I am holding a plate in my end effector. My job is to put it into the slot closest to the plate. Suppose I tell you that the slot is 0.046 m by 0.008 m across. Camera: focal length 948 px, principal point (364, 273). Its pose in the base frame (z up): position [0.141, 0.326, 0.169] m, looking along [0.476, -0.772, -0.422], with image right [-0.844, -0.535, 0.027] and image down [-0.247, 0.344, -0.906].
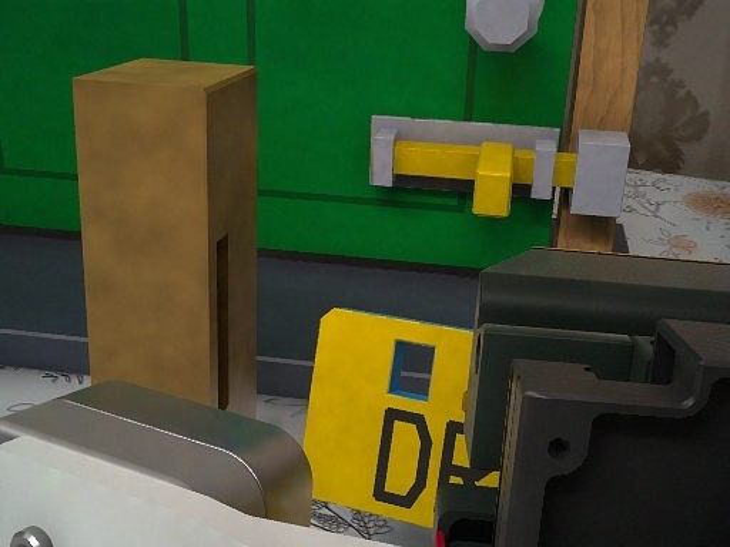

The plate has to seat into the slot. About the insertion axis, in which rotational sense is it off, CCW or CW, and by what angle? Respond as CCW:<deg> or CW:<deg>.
CW:19
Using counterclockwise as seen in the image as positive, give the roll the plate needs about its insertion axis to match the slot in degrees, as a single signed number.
19
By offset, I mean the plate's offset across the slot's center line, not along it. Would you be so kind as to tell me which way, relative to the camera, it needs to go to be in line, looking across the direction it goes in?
Toward the camera
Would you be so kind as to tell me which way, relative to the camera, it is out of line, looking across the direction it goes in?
Away from the camera
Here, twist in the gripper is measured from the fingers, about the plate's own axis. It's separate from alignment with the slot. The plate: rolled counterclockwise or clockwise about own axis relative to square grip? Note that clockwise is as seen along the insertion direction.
clockwise
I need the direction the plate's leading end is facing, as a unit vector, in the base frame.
[0.99, 0.16, -0.05]
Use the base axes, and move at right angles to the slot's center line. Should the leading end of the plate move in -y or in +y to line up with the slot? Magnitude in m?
-y, 0.0043 m
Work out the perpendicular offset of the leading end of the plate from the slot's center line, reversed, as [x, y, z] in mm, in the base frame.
[1.6, -4.3, 13.6]
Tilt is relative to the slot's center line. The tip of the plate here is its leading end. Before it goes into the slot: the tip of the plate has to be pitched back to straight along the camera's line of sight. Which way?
Toward the lens
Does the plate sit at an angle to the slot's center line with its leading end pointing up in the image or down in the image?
up
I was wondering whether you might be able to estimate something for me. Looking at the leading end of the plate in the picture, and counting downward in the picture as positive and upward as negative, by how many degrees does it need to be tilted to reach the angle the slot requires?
+4°
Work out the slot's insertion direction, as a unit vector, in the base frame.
[0.93, 0.36, 0.00]
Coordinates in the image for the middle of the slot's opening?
(223, 328)
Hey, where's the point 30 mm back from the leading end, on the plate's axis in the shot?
(433, 424)
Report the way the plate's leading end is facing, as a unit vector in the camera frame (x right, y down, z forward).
[-0.92, -0.14, 0.36]
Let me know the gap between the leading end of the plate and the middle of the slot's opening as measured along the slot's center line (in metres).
0.0241 m
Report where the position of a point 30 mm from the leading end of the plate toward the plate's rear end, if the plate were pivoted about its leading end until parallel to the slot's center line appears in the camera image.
(439, 415)
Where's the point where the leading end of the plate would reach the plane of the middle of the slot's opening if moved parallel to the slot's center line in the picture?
(218, 386)
